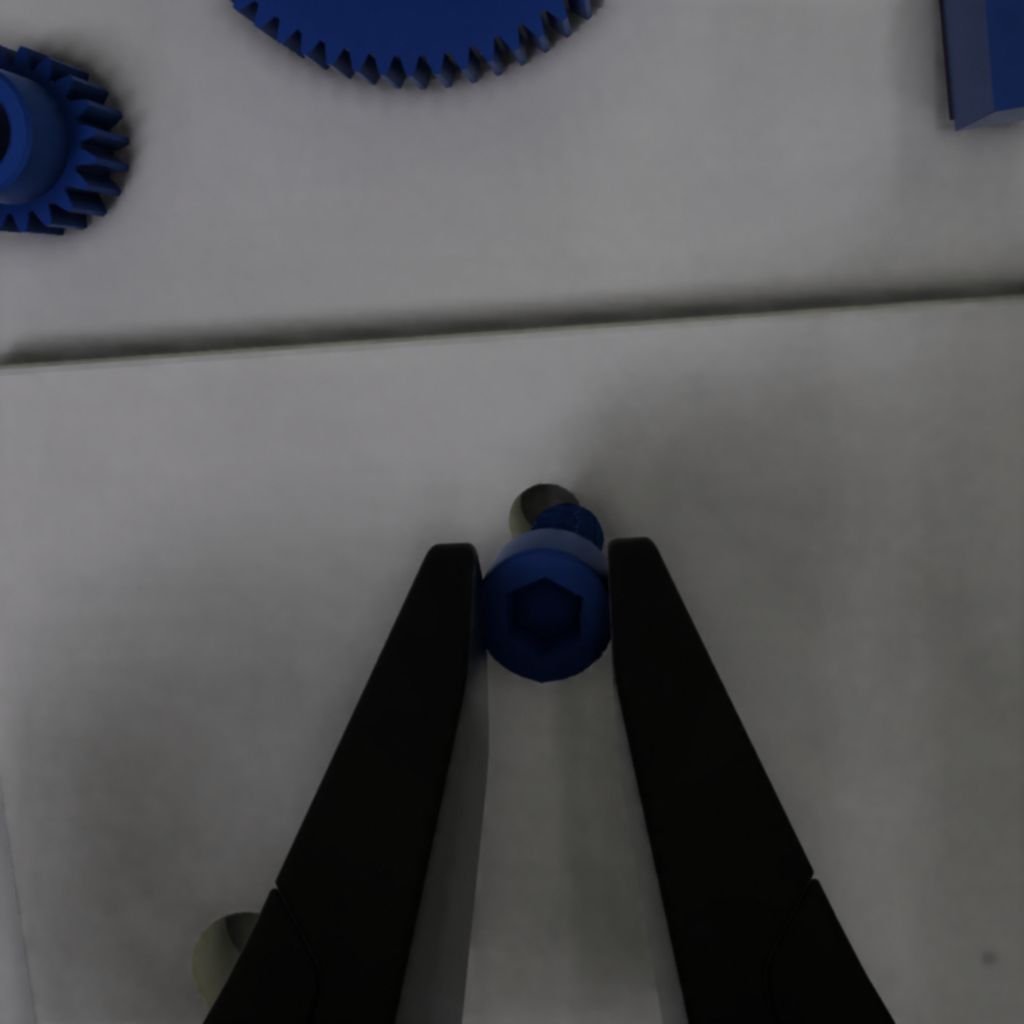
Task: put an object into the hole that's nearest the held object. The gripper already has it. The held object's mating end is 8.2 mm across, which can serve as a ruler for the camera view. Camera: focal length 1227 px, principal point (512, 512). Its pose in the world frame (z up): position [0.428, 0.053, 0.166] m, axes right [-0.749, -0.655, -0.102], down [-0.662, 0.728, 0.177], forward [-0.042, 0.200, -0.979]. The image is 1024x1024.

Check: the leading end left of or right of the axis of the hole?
right

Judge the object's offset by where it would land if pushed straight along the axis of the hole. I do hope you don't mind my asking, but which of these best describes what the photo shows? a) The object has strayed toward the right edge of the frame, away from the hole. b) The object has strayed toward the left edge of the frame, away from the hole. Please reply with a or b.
a

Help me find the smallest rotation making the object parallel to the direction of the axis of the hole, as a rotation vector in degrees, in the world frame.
[3, 2, 0]

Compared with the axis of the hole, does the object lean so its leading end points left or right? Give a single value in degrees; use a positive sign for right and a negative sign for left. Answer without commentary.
1

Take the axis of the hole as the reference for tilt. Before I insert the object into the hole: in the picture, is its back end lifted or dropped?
Dropped

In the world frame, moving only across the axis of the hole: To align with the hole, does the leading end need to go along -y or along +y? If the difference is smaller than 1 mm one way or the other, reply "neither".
+y

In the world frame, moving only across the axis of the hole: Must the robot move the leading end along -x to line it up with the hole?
no

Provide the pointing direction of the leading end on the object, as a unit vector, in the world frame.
[0.03, -0.06, -1.00]

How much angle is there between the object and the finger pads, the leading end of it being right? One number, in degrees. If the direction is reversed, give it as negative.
3

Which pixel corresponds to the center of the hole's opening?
(546, 520)

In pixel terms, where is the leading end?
(567, 537)

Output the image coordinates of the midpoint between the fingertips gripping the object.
(532, 567)

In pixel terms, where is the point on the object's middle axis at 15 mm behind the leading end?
(555, 575)

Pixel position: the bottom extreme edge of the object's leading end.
(566, 572)

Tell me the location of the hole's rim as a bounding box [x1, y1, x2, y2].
[509, 484, 583, 557]

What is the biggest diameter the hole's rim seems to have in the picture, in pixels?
74

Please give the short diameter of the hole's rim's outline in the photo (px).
72

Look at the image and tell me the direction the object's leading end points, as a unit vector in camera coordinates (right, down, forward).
[0.12, -0.24, 0.96]

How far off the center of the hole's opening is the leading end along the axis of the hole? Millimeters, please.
Unclear from nearly end-on: roughly 0 to 15 mm. A look from the side would help.

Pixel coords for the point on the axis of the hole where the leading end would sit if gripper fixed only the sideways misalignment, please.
(540, 536)

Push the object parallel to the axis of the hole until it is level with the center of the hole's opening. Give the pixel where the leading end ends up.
(571, 521)

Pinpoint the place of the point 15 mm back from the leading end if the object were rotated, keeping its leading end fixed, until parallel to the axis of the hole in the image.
(558, 566)
